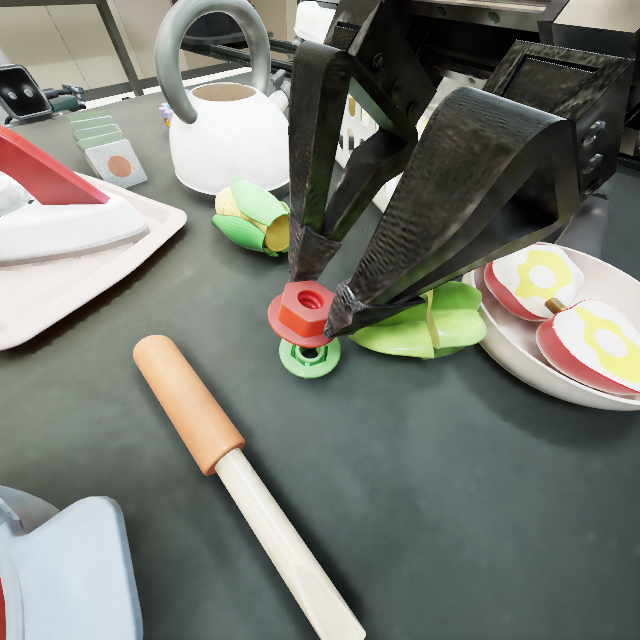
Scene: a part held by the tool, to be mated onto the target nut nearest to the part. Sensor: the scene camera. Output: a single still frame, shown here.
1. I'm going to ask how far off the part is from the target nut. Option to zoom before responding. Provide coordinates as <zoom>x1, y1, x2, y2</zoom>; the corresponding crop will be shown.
<zoom>220, 260, 380, 420</zoom>
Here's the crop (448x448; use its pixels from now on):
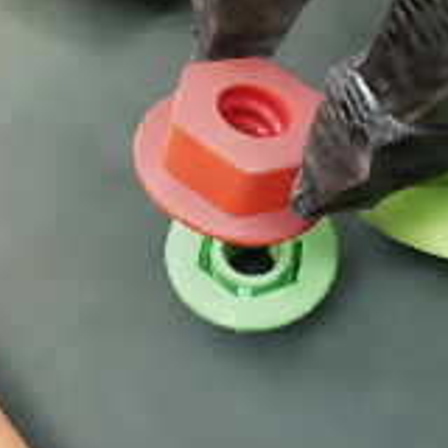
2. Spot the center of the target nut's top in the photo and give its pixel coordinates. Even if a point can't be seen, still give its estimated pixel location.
(252, 245)
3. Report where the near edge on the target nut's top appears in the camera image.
(252, 328)
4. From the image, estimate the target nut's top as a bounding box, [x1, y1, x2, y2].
[166, 174, 338, 327]
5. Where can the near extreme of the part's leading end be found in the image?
(238, 248)
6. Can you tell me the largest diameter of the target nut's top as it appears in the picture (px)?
172
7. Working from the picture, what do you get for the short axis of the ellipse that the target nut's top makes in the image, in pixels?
152
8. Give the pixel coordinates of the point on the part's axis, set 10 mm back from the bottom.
(250, 123)
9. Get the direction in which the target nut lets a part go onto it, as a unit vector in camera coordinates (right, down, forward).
[-0.05, 0.57, 0.82]
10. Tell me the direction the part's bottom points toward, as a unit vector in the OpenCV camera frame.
[-0.28, 0.66, 0.70]
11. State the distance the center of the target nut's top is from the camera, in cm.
14.0 cm
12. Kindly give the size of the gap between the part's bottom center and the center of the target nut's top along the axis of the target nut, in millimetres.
26.3
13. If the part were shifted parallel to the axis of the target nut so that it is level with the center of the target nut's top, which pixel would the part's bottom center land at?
(236, 240)
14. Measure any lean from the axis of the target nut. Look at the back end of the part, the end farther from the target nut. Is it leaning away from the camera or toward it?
Away
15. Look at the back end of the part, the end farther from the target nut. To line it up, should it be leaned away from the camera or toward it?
Toward it
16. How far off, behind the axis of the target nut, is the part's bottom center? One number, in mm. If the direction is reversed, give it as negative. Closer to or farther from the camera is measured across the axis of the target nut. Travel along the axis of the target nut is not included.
1.2
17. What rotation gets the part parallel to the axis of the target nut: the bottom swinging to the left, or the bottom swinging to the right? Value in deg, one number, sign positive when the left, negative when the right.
-14
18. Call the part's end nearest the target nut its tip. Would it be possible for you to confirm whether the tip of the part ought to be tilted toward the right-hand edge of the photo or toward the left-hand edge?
It ought to be tilted toward the right-hand edge.
